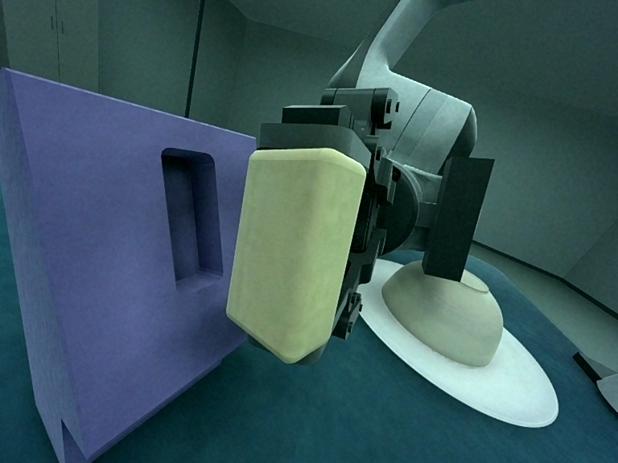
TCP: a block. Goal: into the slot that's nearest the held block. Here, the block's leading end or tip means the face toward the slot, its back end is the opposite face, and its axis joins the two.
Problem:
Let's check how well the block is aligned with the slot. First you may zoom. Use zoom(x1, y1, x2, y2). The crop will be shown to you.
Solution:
zoom(100, 130, 420, 450)
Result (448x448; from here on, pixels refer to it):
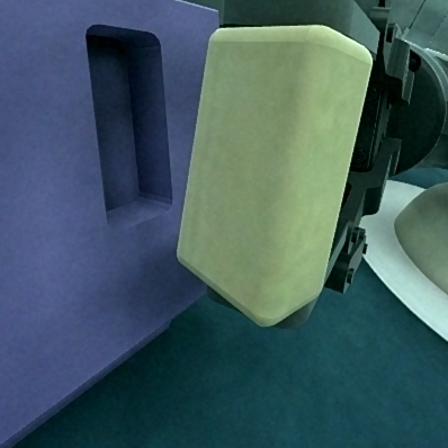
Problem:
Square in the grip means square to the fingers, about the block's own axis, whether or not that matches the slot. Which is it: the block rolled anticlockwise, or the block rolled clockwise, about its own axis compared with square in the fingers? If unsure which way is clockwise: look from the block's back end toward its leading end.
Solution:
clockwise
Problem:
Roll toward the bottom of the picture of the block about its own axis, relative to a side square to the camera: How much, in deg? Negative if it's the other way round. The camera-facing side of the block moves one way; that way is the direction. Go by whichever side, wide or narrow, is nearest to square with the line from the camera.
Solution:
18
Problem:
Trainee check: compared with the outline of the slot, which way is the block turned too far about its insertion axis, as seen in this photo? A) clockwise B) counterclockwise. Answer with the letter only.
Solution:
A
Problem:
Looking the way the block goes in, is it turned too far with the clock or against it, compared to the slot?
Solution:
With it
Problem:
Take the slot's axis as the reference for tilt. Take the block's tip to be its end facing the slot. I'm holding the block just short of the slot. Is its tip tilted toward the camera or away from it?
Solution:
Away from the camera.
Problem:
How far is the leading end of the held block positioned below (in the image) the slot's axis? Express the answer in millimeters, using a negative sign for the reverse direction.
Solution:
2.1
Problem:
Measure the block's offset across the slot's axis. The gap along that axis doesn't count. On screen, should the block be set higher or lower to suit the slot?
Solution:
higher
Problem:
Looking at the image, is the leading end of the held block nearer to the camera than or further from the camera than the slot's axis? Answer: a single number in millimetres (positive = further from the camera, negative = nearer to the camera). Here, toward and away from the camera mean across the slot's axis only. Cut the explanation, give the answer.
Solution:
0.6
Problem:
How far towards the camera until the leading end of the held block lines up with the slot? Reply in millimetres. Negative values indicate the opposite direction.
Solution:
0.6
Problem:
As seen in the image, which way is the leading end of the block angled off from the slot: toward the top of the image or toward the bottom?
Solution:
top
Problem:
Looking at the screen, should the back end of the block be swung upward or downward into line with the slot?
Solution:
upward
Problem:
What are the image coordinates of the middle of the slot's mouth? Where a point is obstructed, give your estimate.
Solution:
(135, 129)
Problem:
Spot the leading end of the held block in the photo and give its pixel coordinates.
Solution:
(221, 149)
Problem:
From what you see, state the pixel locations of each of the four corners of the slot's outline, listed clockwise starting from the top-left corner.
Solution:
(83, 21), (159, 33), (173, 209), (108, 235)
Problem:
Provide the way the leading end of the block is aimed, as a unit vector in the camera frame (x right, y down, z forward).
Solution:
[-0.75, -0.24, 0.61]
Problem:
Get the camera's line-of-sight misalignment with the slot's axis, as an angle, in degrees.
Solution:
33
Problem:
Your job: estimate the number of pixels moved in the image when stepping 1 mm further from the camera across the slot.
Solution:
4.0
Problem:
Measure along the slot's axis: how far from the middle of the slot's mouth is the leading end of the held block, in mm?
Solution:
26.8 mm
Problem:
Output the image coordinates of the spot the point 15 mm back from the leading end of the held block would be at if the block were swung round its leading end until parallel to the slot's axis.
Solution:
(287, 157)
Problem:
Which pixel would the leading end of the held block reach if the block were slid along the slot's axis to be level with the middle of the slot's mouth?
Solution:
(136, 139)
